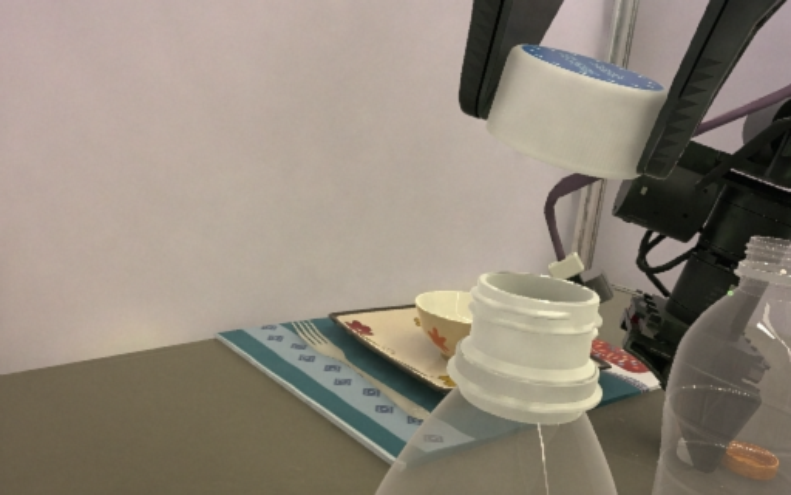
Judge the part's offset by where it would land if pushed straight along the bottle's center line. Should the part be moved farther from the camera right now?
Yes
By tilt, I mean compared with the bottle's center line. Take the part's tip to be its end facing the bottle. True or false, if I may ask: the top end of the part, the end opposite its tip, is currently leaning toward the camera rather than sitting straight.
True
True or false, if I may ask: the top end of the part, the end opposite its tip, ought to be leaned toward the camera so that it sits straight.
False
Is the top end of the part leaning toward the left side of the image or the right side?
Right side
